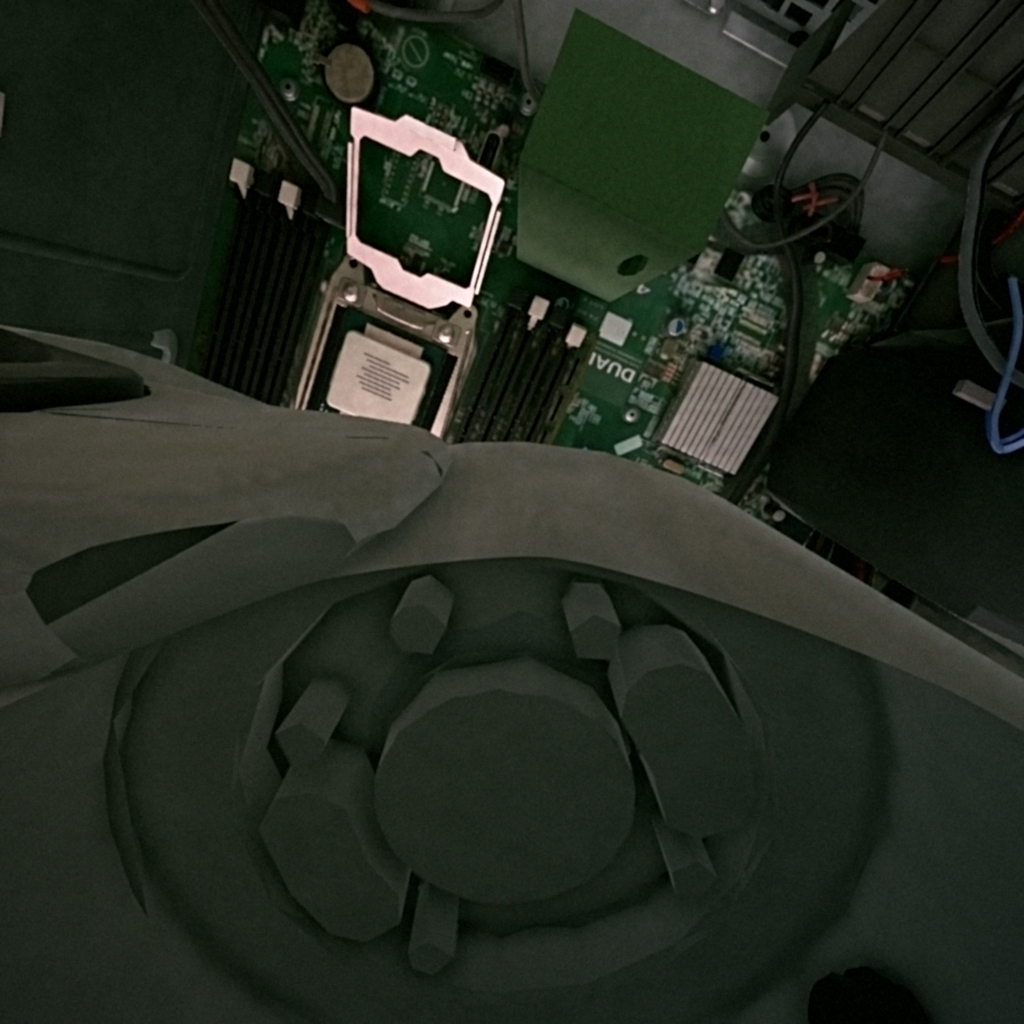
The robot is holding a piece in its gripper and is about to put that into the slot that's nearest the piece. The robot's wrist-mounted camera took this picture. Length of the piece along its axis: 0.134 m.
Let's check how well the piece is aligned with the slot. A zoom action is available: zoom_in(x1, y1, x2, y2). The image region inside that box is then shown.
zoom_in(490, 240, 750, 500)
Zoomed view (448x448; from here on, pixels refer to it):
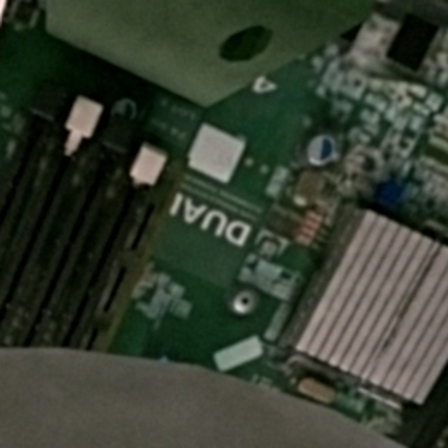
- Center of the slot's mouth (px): (244, 45)
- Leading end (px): (174, 165)
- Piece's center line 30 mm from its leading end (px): (109, 309)
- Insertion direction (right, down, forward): [0.39, -0.88, -0.27]
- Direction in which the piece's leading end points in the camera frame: [0.40, -0.90, -0.18]
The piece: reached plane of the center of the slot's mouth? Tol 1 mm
No
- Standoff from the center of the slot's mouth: 23.4 mm
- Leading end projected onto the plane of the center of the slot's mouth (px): (229, 42)
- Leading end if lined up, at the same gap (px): (187, 169)
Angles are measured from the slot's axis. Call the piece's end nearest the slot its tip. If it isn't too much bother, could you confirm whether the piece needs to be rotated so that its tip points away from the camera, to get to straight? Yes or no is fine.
No
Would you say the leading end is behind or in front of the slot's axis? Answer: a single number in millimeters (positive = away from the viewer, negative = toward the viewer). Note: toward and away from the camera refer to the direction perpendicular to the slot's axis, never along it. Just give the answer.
+2.7
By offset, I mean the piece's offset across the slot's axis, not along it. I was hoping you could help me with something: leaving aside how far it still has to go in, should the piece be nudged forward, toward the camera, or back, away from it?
forward
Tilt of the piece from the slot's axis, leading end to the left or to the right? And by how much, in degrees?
0 degrees
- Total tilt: 6 degrees
